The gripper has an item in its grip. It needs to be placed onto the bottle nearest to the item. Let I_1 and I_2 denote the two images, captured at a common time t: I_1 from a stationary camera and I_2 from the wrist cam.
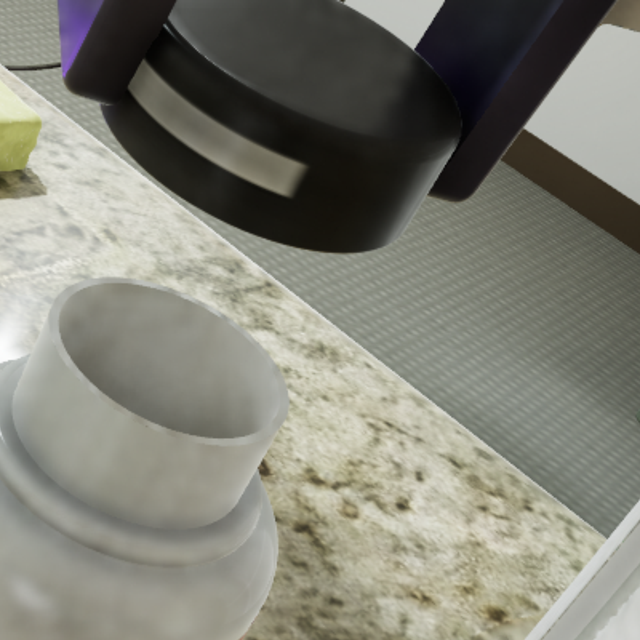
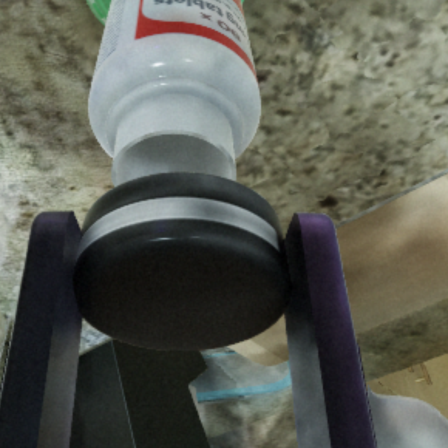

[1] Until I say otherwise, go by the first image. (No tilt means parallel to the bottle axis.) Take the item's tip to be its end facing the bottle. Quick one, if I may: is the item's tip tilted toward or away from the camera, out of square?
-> Away
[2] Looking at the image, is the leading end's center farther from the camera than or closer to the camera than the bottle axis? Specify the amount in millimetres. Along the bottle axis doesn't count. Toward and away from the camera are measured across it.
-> 9.8 mm farther
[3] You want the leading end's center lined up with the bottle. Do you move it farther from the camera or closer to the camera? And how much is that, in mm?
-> 9.8 mm closer
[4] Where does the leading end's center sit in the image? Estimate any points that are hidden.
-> (254, 150)
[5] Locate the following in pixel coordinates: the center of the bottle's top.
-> (171, 356)
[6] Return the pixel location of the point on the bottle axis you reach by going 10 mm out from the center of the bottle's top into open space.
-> (203, 291)
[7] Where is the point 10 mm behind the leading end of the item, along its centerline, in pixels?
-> (290, 78)
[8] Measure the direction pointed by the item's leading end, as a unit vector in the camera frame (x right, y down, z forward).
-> [-0.35, 0.74, 0.57]
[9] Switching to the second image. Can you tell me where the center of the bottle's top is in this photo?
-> (173, 176)
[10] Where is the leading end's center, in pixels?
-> (182, 235)
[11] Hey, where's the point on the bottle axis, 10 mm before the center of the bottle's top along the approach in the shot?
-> (173, 208)
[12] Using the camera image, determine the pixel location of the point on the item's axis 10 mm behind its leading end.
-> (181, 282)
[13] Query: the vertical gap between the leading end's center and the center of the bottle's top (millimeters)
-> 24.7
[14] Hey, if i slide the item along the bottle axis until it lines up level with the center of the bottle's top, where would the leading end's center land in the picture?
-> (181, 148)
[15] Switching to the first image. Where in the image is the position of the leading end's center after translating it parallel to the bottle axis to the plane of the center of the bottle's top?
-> (173, 312)
